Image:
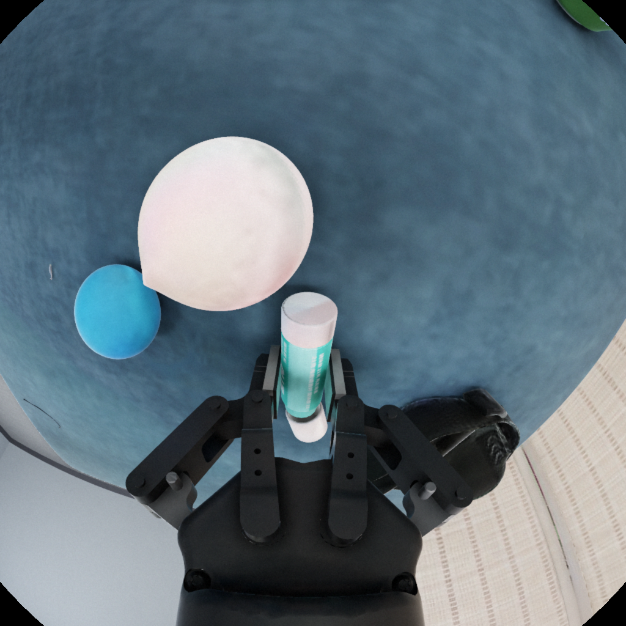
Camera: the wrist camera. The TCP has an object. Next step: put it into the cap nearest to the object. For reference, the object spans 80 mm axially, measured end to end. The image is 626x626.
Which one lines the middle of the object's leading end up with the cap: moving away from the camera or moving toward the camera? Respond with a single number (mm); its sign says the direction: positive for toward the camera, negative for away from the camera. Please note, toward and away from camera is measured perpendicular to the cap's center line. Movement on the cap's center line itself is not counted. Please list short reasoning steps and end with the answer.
Leading end at (300, 404), cap at (303, 409)
Gap along the axis ≈ 8.6 mm
Pushed straight in, it lands at (303, 411)
Its miss has a component of 2.4 px toward the camera
Scale that way ≈ 1.15 px/mm
Offset = 2.4 / 1.15 = 2.1 mm
=> -2.1
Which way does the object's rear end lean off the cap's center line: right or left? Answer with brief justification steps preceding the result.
Leading end at (300, 404)
50 mm back along its center line: (305, 352)
If it were straight, that would be at (282, 347)
The difference has a component of 20.7 px right
At about 1.9 px/mm, that's 20.7 / 1.9 = 10.9 mm
Its rear end leans asin(10.9 / 50) = 13° that way, so its leading end points left
=> right
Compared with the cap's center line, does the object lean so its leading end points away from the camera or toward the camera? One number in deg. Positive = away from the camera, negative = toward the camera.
9
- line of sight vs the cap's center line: 38°
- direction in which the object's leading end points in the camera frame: [-0.08, 0.78, 0.63]
